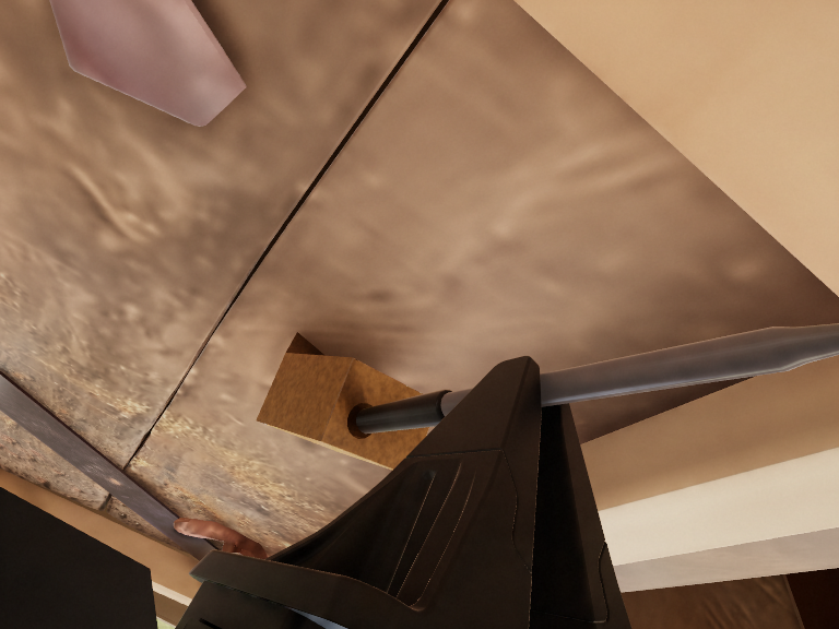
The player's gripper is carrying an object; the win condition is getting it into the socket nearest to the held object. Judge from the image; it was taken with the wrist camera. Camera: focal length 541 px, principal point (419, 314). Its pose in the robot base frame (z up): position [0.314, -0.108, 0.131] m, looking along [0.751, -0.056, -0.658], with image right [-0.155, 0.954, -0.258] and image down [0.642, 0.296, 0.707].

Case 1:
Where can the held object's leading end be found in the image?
(364, 421)

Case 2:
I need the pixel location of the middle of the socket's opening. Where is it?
(362, 420)

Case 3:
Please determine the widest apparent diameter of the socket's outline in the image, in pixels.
36

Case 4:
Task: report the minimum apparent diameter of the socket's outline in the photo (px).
29

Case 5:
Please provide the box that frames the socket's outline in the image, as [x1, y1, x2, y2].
[347, 402, 377, 438]

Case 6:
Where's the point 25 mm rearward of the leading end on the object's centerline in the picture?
(409, 413)

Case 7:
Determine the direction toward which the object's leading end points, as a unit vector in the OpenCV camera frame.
[-0.63, 0.24, 0.74]

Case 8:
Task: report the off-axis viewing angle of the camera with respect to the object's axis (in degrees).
34

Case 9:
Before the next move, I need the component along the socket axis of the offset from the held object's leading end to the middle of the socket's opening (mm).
2

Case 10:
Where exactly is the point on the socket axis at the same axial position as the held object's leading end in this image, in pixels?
(365, 421)

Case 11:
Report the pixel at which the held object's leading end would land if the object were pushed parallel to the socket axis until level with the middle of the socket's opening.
(361, 420)

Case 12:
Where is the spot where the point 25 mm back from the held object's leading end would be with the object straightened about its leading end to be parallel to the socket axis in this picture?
(410, 432)

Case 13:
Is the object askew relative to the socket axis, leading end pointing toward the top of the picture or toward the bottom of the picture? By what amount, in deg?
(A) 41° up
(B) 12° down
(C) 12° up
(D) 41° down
B

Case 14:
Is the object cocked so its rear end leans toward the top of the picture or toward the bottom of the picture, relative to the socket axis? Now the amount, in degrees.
12° up

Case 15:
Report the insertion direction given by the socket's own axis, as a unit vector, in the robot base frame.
[0.69, -0.64, -0.33]

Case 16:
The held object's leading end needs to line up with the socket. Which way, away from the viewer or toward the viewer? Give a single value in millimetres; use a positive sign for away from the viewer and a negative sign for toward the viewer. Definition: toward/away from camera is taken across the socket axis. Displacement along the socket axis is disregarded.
0

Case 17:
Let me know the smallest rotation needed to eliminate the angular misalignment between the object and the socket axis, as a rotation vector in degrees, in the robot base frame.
[5, 9, -7]

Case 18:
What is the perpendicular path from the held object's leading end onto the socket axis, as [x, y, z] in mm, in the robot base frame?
[0.2, 0.3, -0.3]
